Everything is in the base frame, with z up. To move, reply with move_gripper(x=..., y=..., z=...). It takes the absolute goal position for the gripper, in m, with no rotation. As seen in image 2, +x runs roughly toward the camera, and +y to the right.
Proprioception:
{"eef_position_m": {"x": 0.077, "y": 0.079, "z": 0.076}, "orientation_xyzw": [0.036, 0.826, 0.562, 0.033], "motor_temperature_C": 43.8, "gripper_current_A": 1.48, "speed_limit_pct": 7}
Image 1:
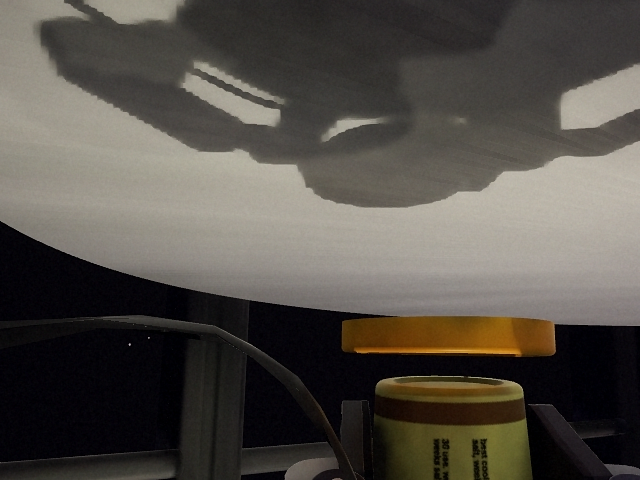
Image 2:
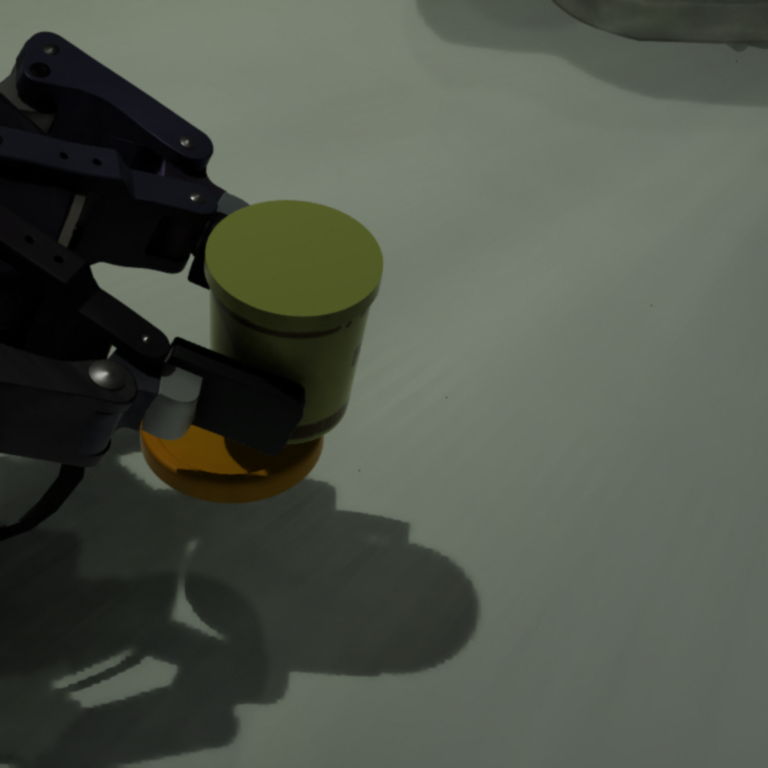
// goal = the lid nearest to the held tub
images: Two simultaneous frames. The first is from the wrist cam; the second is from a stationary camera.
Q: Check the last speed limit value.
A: 7%

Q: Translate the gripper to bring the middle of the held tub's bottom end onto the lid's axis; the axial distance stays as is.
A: move_gripper(x=0.078, y=0.066, z=0.076)

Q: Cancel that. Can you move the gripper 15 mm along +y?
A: move_gripper(x=0.077, y=0.094, z=0.076)
